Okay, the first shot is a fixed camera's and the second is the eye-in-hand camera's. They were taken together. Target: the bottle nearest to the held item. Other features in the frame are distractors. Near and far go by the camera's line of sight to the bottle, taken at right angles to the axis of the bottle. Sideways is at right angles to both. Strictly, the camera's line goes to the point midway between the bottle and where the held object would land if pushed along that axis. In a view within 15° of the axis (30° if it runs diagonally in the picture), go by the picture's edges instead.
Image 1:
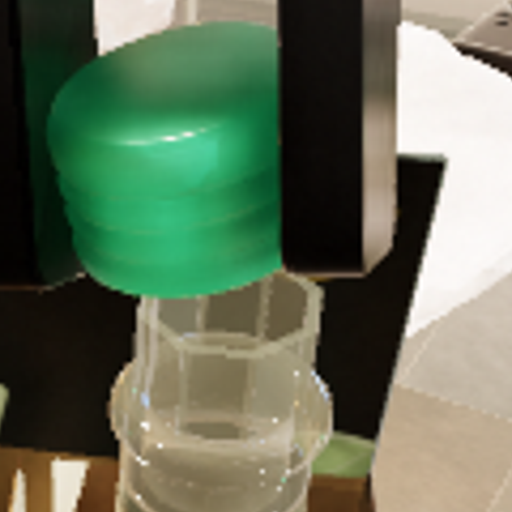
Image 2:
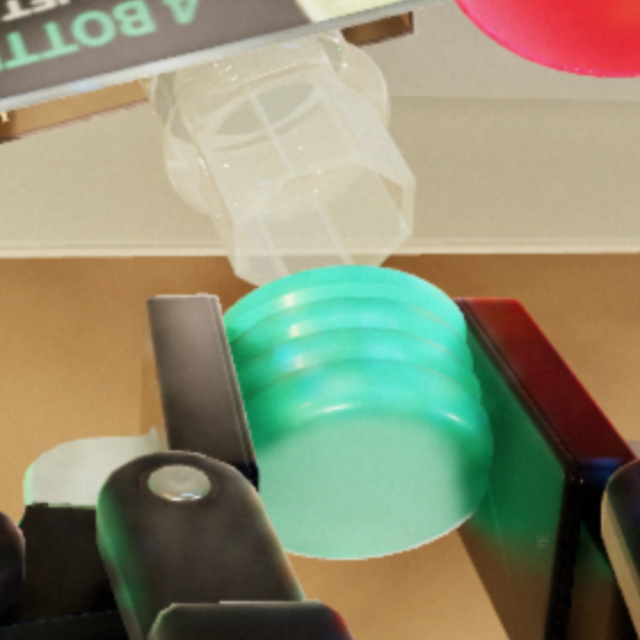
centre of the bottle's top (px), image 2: [324, 228]

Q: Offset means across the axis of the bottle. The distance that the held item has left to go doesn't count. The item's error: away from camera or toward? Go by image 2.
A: Away from the camera.

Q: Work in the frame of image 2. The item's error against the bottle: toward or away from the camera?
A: Away
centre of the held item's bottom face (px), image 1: [201, 226]

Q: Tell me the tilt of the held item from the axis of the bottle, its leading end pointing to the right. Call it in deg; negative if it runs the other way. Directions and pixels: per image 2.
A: +12.0

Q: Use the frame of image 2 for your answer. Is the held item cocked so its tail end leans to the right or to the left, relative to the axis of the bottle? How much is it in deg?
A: 12.0° left
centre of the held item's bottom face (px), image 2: [334, 347]
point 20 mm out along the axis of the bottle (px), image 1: [245, 141]
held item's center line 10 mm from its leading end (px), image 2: [348, 429]
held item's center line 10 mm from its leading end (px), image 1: [185, 142]
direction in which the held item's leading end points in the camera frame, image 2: [0.01, -0.70, 0.72]
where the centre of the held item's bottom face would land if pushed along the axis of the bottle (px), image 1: [194, 320]

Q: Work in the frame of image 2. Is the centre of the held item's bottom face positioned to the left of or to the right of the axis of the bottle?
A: left
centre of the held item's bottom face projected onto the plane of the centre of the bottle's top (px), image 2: [294, 262]
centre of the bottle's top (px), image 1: [229, 301]

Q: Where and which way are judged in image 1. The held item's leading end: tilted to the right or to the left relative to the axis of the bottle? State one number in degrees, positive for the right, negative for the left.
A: +12.2

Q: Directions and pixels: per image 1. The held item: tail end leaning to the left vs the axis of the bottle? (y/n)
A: yes
